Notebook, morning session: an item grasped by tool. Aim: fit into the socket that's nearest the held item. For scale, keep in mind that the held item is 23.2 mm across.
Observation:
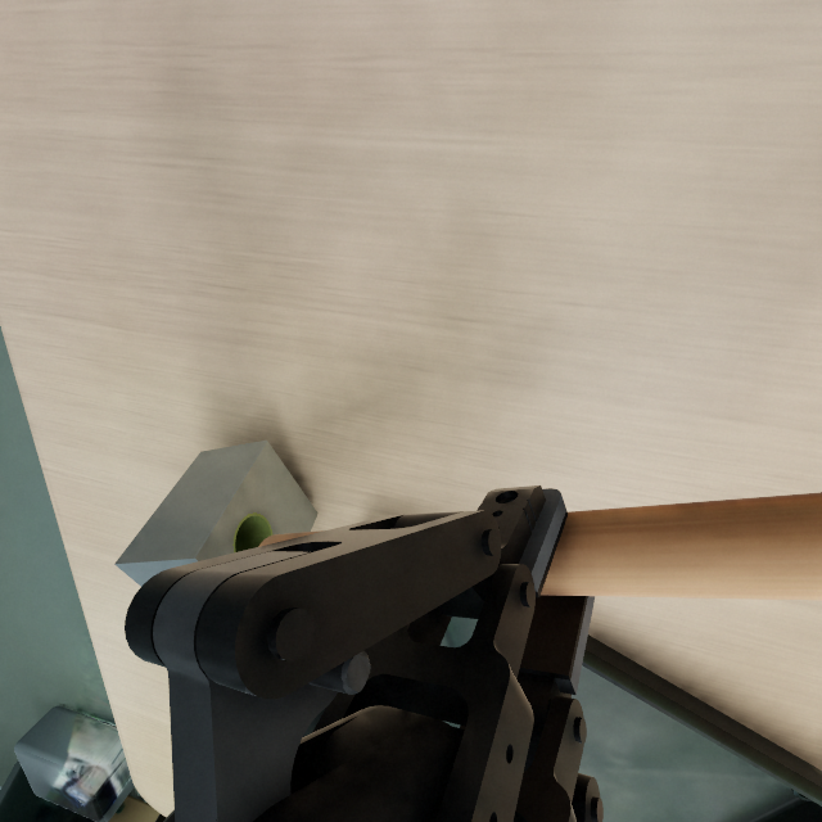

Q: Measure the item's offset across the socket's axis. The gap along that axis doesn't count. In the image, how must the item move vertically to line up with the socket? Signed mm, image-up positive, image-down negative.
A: +8.9 mm

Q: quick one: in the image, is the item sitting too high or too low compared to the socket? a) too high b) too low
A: b

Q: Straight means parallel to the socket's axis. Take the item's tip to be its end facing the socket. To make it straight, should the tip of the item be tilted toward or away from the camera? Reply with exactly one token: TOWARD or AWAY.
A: TOWARD

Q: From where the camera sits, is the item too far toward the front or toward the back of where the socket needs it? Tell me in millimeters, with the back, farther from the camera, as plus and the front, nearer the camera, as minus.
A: -6.4 mm

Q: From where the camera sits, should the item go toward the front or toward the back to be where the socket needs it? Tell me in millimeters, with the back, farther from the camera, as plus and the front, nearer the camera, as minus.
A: +6.4 mm

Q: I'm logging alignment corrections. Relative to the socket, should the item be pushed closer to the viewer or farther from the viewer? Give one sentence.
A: It should be pushed farther from the viewer.
